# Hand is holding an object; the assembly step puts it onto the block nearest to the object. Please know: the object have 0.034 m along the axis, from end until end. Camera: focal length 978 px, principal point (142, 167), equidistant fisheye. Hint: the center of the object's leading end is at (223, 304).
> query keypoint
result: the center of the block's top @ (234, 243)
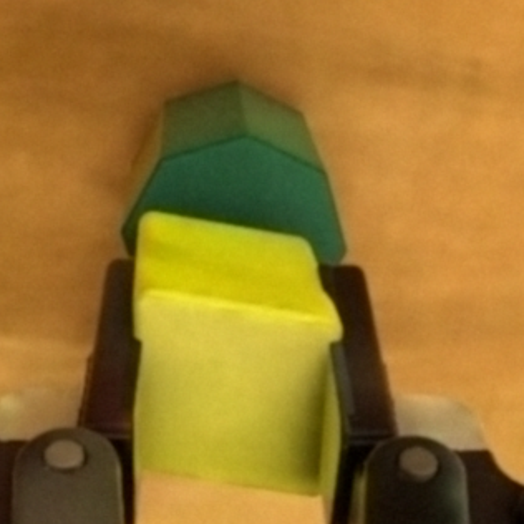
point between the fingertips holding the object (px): (232, 311)
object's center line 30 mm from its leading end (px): (233, 388)
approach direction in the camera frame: [0.04, -0.33, 0.94]

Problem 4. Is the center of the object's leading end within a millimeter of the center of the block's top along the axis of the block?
no
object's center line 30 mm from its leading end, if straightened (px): (229, 401)

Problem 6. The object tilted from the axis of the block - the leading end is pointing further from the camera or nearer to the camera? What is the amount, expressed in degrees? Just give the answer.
further, 4 degrees

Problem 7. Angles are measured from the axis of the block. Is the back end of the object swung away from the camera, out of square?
No

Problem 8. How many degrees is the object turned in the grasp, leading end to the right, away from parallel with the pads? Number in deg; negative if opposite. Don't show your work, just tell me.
-2

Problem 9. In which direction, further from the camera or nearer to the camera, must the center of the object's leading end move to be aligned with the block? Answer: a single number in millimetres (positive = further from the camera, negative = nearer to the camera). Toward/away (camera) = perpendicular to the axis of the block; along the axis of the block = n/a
-7.2

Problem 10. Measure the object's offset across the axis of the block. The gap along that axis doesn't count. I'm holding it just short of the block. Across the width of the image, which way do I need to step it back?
To the right.

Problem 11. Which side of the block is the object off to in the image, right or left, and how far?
Left, 2.9 mm
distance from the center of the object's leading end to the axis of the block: 7.7 mm
